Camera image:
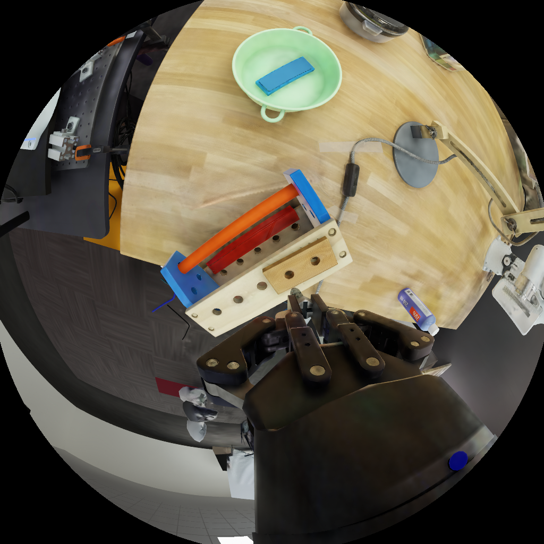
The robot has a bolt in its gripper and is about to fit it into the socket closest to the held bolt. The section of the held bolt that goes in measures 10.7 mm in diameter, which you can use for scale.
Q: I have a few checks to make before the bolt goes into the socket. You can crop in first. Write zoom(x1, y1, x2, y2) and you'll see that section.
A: zoom(240, 240, 340, 340)
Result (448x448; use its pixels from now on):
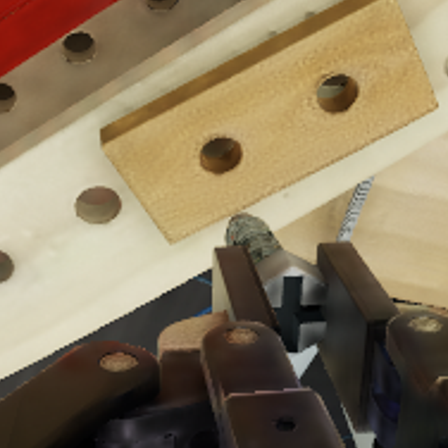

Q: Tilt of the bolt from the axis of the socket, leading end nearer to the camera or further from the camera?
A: Further

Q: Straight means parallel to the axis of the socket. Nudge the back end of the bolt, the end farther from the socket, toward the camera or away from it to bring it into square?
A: Away from it

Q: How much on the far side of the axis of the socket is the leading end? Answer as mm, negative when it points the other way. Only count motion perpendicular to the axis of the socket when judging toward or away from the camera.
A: -2.9

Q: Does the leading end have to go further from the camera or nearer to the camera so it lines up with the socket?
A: Further

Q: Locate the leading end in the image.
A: (241, 225)

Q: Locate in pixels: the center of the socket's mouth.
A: (221, 156)

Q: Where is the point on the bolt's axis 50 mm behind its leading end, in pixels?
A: (289, 312)

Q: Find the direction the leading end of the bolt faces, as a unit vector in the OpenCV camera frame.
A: [-0.08, -0.24, 0.97]

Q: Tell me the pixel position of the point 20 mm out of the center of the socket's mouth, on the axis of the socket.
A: (234, 197)

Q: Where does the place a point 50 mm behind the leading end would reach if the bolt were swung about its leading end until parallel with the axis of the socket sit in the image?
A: (289, 376)

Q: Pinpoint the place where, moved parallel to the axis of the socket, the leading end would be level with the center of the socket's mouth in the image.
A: (216, 148)
